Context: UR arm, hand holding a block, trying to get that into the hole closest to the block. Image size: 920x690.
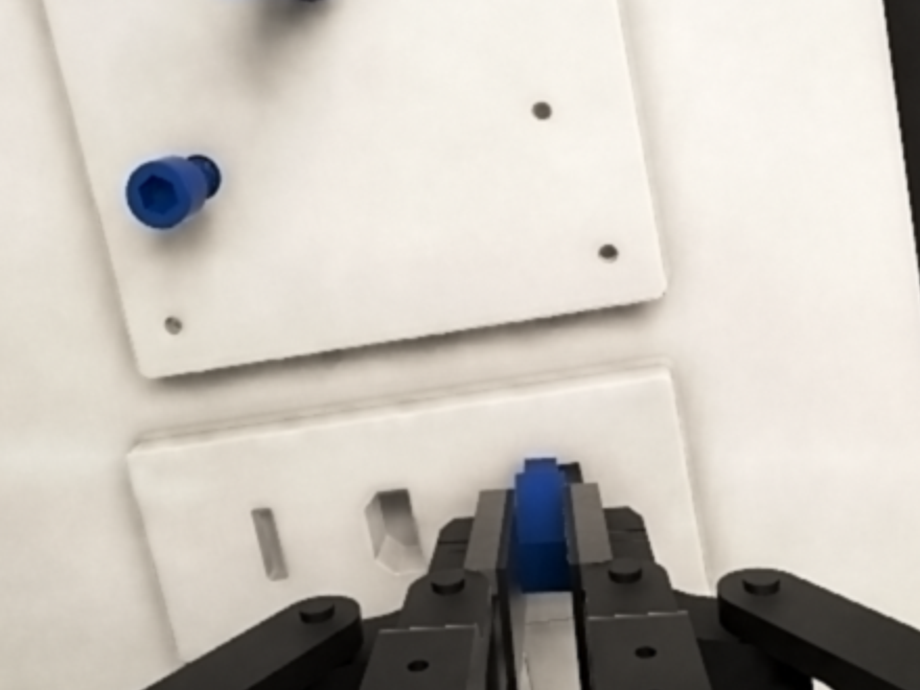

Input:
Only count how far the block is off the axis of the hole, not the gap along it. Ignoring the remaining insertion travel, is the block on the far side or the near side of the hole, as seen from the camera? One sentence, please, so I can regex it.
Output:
It is on the near side.
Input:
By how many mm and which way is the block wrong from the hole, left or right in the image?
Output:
5.4 mm left
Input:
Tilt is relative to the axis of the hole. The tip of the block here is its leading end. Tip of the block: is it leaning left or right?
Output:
Left.
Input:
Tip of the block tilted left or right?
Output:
Left
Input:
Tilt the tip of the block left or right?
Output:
Right
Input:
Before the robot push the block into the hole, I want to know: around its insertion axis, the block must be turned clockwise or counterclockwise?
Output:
Counterclockwise
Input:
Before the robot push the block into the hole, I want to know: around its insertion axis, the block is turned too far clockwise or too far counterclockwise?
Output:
Too far clockwise
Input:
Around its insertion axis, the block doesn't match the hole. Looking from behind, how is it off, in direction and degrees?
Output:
Clockwise by 7°
